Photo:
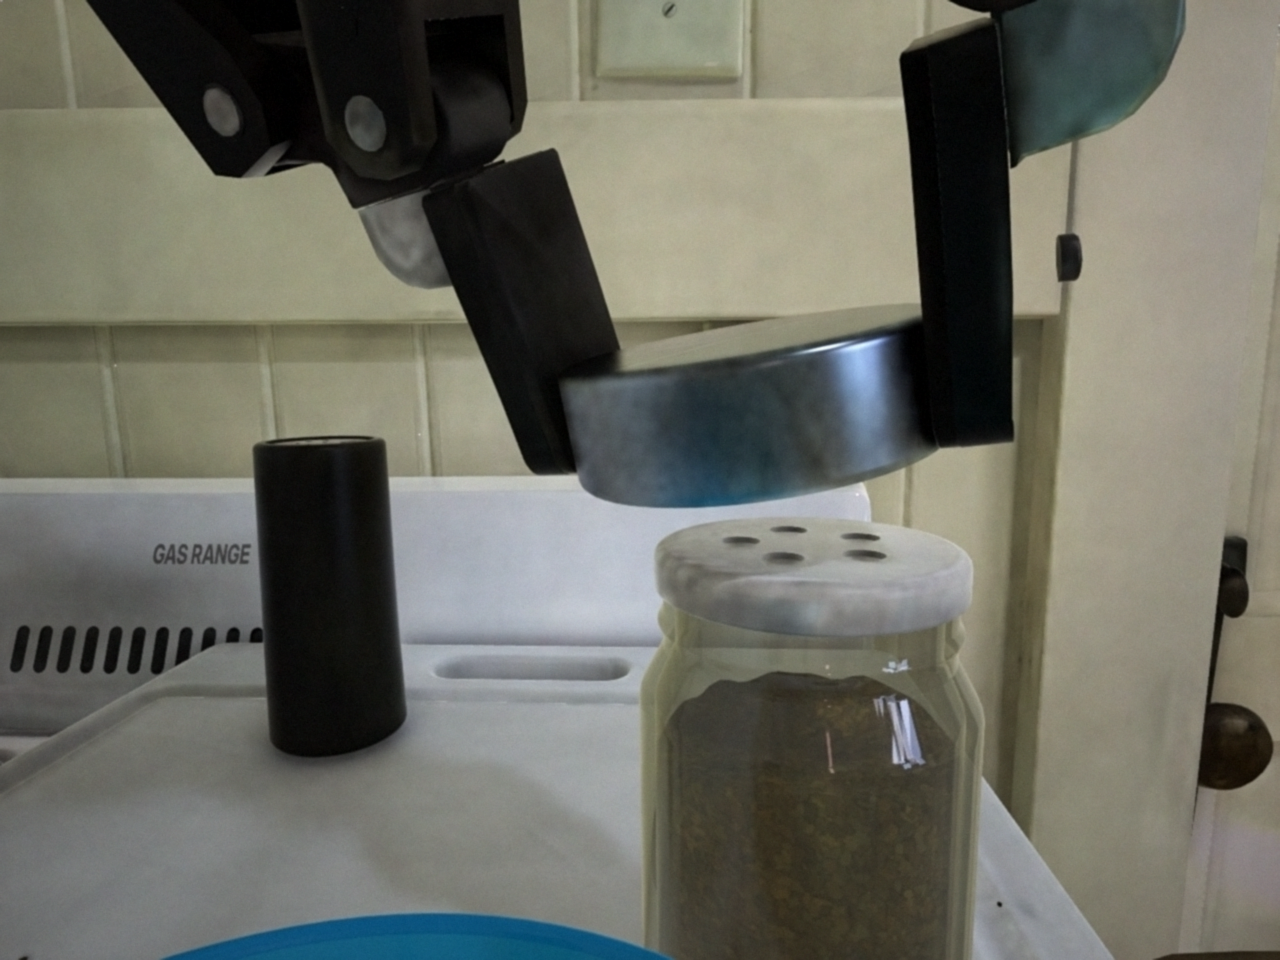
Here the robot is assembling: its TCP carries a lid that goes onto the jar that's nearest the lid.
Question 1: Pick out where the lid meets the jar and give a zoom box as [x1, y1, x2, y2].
[430, 100, 1180, 850]
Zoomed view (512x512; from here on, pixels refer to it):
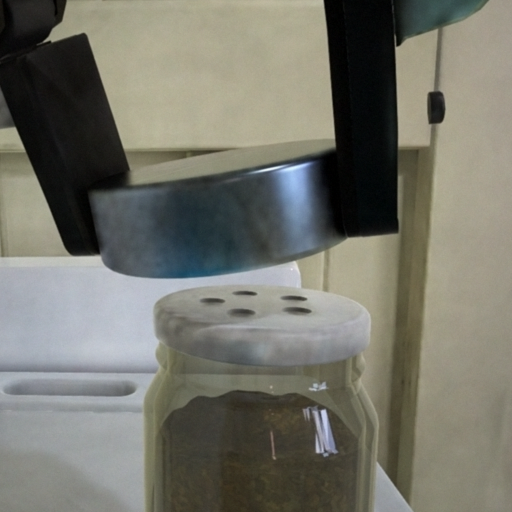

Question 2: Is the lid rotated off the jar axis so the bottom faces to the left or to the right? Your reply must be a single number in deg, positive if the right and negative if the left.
8

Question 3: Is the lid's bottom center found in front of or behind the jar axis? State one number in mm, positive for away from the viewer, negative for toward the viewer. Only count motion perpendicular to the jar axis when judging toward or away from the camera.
-1.9

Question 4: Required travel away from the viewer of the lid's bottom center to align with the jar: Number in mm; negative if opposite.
1.9

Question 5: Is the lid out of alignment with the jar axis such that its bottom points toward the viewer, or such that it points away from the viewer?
Away
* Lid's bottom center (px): [224, 239]
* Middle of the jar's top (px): [256, 302]
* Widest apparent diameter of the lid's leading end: 257 px
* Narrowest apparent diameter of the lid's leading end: 60 px
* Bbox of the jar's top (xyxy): [153, 283, 369, 331]
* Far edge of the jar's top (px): [254, 283]
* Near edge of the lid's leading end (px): [221, 277]
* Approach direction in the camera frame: [0.01, 0.99, 0.14]
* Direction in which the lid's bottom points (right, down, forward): [0.18, 0.95, 0.24]
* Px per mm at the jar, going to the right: 5.5
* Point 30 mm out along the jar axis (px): [260, 136]

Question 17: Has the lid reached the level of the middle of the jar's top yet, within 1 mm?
No
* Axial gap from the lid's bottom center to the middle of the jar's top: 11.9 mm
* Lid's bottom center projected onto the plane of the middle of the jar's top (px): [223, 304]
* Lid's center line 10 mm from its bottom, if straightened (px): [224, 183]
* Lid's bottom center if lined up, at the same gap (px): [258, 238]
